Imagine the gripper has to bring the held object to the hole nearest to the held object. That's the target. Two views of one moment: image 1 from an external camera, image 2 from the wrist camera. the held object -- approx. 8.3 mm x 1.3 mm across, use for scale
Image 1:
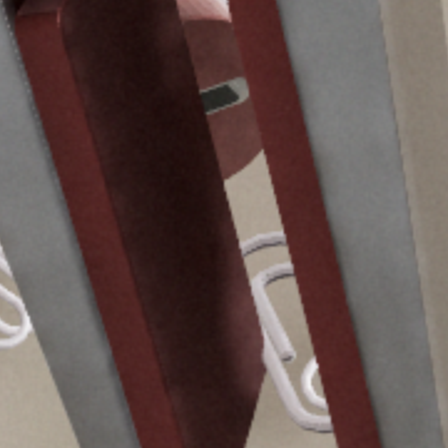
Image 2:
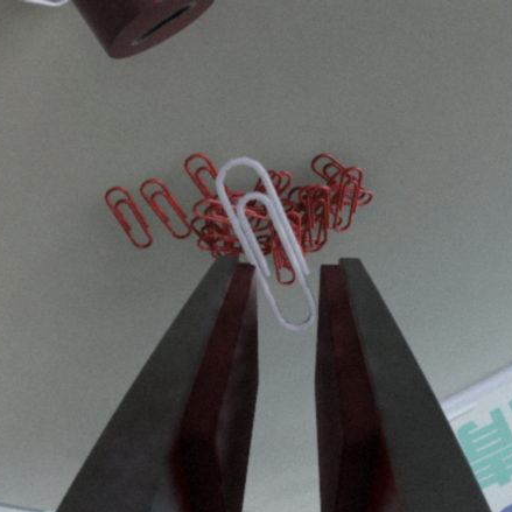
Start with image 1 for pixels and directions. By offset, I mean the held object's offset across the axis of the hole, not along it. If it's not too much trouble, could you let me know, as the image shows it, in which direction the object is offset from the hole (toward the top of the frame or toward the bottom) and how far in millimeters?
Toward the bottom of the frame, 3.2 mm
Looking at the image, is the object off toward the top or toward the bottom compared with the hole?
It's off toward the bottom of the image.
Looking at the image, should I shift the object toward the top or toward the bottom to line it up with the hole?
Shift it toward the top of the image.
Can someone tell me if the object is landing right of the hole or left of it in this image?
It's landing left of it.
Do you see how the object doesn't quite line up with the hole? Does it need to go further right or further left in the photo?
It needs to go further right.
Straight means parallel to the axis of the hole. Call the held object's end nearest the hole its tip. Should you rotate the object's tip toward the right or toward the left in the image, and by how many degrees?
Toward the left, 7°
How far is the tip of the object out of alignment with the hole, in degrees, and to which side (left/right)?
7 degrees, right
